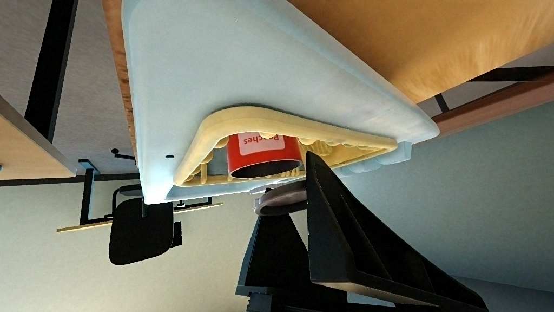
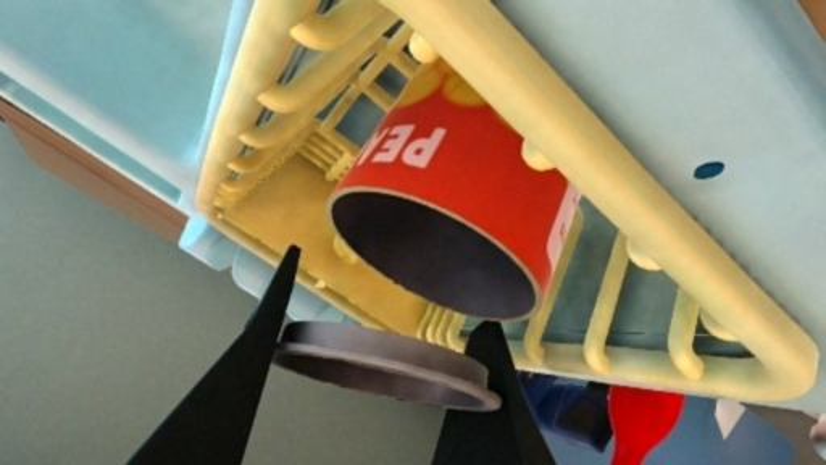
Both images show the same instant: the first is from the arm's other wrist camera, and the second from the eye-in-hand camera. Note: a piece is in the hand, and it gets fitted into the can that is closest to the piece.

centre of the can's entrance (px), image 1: [266, 169]
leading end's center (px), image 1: [293, 194]
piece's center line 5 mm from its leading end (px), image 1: [294, 200]
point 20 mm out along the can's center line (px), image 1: [270, 193]
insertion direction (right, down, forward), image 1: [-0.18, -0.95, 0.25]
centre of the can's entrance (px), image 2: [428, 261]
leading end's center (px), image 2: [385, 353]
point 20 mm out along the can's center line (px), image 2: [393, 327]
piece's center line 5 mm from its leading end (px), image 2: [381, 371]
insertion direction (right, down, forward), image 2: [0.45, -0.80, 0.40]
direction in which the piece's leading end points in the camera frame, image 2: [0.20, -0.88, 0.42]
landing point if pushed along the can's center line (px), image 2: [422, 282]
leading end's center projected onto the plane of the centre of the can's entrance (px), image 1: [287, 166]
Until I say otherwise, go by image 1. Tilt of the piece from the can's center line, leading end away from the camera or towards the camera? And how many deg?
14.9° away
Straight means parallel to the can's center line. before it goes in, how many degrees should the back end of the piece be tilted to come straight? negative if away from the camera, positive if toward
-14.9°
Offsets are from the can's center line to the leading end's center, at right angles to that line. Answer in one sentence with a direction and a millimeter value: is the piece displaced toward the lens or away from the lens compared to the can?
It is displaced 3.5 mm away from the lens.
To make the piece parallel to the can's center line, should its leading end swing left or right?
right
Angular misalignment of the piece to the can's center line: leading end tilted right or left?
left
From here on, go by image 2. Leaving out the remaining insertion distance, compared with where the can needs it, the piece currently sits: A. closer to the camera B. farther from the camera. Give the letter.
B
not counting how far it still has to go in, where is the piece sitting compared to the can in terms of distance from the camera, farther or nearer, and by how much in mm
farther, 18.2 mm
